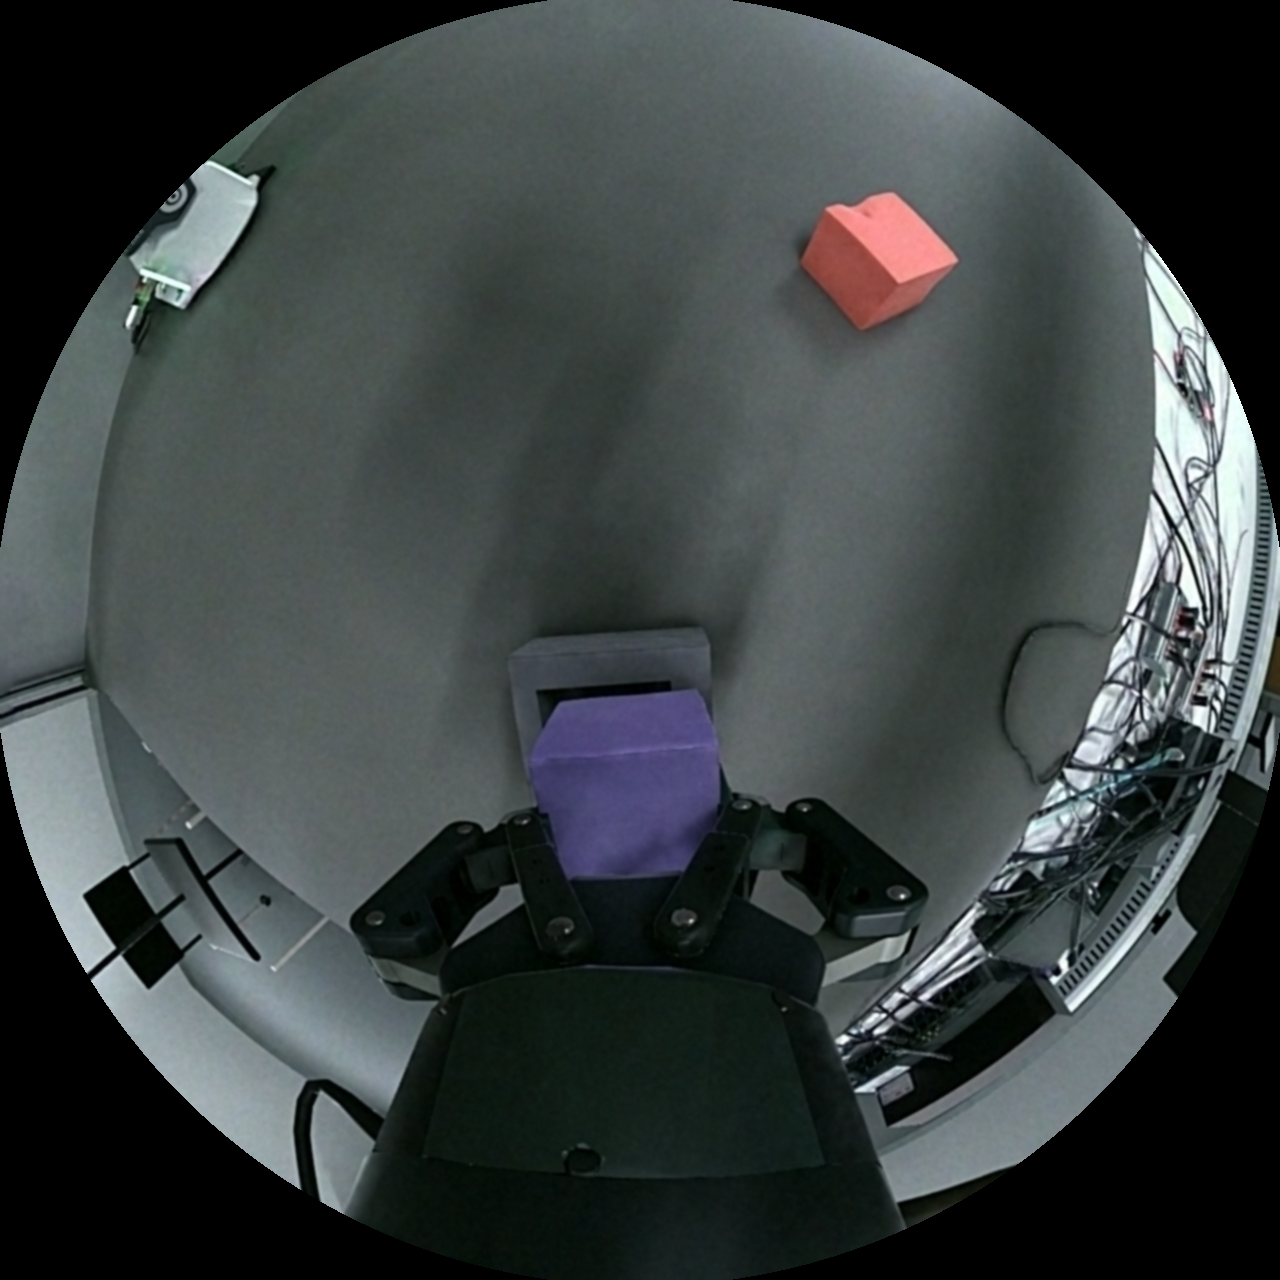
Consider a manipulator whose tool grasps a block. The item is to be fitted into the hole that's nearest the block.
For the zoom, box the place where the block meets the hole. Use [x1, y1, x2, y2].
[500, 640, 790, 930]
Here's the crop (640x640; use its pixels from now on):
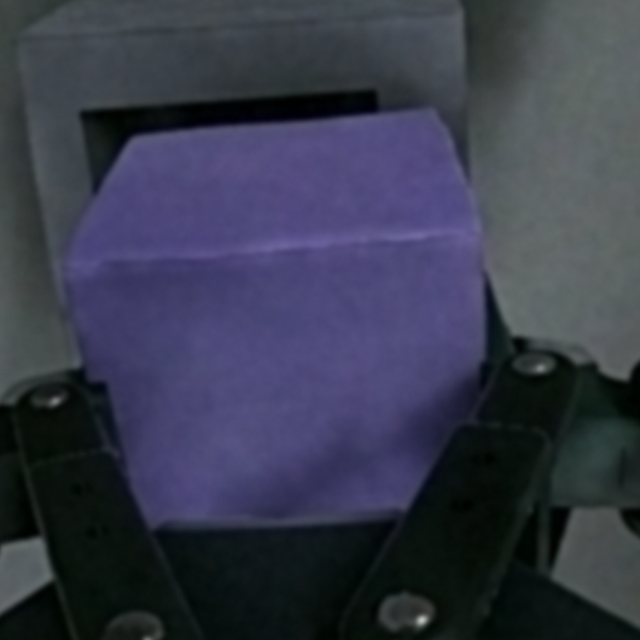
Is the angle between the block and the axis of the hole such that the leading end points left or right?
Left
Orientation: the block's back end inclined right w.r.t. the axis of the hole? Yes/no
Yes
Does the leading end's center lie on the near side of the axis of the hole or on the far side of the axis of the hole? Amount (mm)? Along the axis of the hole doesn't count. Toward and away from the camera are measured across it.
Near side, 3 mm
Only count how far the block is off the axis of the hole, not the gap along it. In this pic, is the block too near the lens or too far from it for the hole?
Too near
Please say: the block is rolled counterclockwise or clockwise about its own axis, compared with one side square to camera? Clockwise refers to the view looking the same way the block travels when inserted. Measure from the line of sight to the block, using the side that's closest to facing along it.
Counterclockwise
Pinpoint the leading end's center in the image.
(292, 249)
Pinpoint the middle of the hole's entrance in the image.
(240, 234)
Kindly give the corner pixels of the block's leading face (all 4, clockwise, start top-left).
(130, 129), (432, 106), (441, 353), (167, 373)
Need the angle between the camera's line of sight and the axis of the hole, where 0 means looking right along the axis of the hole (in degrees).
26°
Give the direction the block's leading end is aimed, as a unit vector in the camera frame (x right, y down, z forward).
[-0.02, -0.20, 0.98]
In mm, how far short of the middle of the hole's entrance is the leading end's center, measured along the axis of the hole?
8 mm
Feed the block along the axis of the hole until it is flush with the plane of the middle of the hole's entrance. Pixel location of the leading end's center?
(295, 234)
